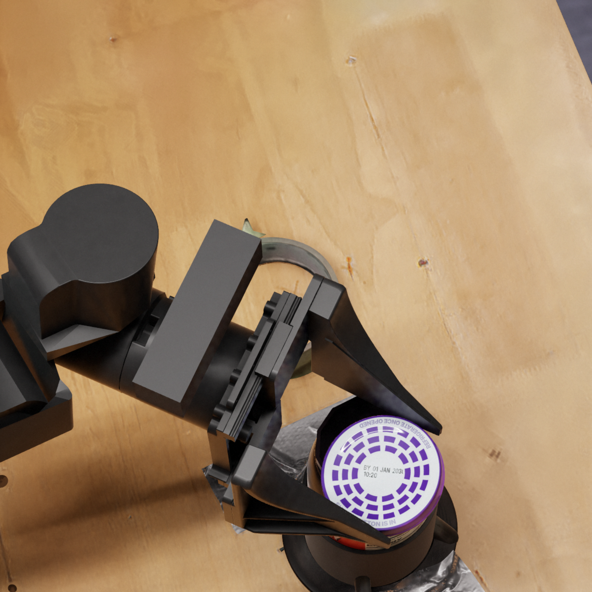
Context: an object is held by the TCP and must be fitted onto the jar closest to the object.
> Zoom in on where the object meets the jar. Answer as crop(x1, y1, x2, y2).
crop(200, 242, 550, 592)
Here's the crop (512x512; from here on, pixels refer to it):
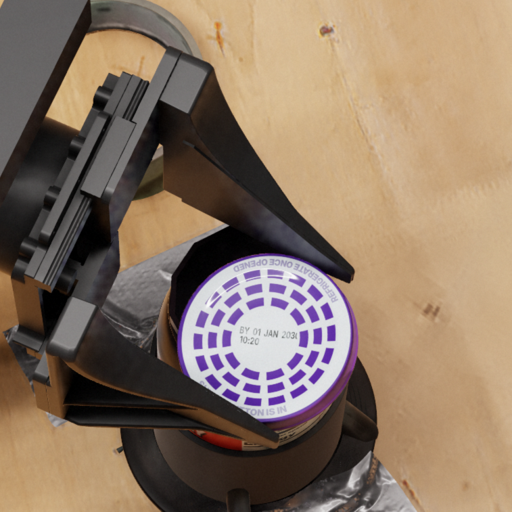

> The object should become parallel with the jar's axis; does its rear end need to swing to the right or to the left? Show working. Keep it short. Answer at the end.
Bottom at x=268, y=345
10 mm back along its center line: x=263, y=336
If it were straight, that would be at x=268, y=335
The difference has a component of 4.9 px to the left
At about 2.75 px/mm, that's 4.9 / 2.75 = 1.8 mm
Its rear end leans asin(1.8 / 10) = 10° that way, so its bottom points to the right
=> Right

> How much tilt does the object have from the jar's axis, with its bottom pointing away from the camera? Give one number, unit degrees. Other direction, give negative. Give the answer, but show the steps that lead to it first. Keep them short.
Bottom at x=268, y=345
10 mm back along its center line: x=263, y=336
If it were straight, that would be at x=268, y=335
The difference has a component of 0.9 px nearer to the camera
At about 2.57 px/mm, that's 0.9 / 2.57 = 0.4 mm
Its rear end leans asin(0.4 / 10) = 2° that way, so its bottom points further from the camera
=> 2

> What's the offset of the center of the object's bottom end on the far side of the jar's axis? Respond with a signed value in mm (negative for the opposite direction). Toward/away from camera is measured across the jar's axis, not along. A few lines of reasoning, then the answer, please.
Bottom at x=268, y=345, jar at x=248, y=298
Gap along the axis ≈ 10.7 mm
Pushed straight on, it lands at x=268, y=355
Its miss has a component of 57.2 px nearer to the camera
Scale that way ≈ 2.52 px/mm
Offset = 57.2 / 2.52 = 22.7 mm
=> -22.7

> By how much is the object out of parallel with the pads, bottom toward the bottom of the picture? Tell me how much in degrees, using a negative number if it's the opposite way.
-1

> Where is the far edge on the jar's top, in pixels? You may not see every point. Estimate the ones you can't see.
x=249, y=223

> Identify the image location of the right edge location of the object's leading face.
x=358, y=339

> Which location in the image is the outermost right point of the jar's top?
x=330, y=298

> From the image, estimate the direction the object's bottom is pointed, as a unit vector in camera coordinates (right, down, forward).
[0.21, 0.40, 0.89]

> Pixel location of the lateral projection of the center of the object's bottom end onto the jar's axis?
x=248, y=287
